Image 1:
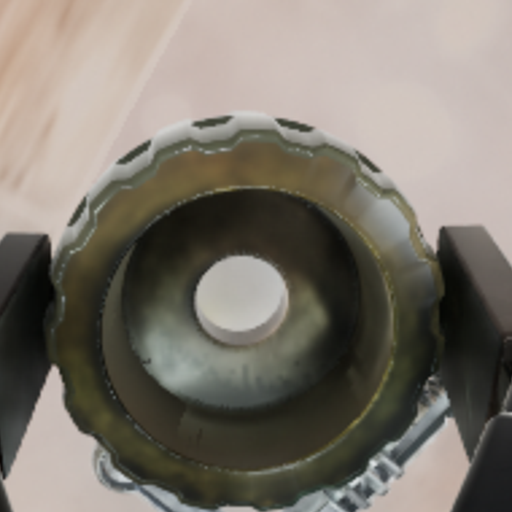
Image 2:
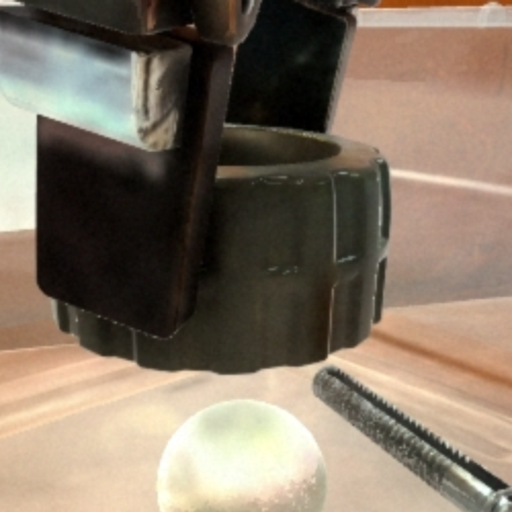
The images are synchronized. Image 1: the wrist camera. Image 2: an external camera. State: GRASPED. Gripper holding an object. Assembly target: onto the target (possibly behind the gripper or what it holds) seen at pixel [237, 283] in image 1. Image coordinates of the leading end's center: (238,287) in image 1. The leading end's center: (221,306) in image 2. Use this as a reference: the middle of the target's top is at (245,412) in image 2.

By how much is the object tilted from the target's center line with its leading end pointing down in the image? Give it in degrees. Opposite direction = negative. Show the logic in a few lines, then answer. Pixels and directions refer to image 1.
Leading end at (238,287)
20 mm back along its center line: (245,318)
If it were straight, that would be at (245,320)
The difference has a component of 2.2 px up in the image
At about 6.35 px/mm, that's 2.2 / 6.35 = 0.3 mm
Its tail end leans asin(0.3 / 20) = 1° that way, so its leading end points down in the image
Final answer: 1

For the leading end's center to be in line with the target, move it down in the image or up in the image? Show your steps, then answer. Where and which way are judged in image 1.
Leading end at (238,287), target at (237,283)
Gap along the axis ≈ 22.8 mm
Pushed straight on, it lands at (232,259)
Its miss has a component of 24.2 px up in the image
Scale that way ≈ 4.89 px/mm
Offset = 24.2 / 4.89 = 4.9 mm
Final answer: down

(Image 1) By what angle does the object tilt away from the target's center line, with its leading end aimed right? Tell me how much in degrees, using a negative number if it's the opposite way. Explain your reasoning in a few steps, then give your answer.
Leading end at (238,287)
20 mm back along its center line: (245,318)
If it were straight, that would be at (245,320)
The difference has a component of 0.5 px left
At about 6.65 px/mm, that's 0.5 / 6.65 = 0.1 mm
Its tail end leans asin(0.1 / 20) = 0° that way
Final answer: 0

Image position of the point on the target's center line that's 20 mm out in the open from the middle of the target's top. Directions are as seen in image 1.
(243,310)

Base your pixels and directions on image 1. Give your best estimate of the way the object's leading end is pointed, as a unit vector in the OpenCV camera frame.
[0.02, -0.04, 1.00]

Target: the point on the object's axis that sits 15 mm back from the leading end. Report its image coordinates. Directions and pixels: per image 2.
(220,228)

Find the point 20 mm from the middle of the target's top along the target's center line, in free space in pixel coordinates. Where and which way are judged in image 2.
(247,322)

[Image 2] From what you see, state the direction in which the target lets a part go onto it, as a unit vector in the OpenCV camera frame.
[-0.06, 0.88, 0.47]

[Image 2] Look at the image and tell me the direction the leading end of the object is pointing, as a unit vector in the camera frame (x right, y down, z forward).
[-0.04, 0.88, 0.47]

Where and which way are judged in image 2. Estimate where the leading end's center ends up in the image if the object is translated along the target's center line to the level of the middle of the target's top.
(220,410)

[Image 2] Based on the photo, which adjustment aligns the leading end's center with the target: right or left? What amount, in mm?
right, 5.0 mm

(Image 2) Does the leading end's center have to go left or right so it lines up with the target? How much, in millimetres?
right, 5.0 mm
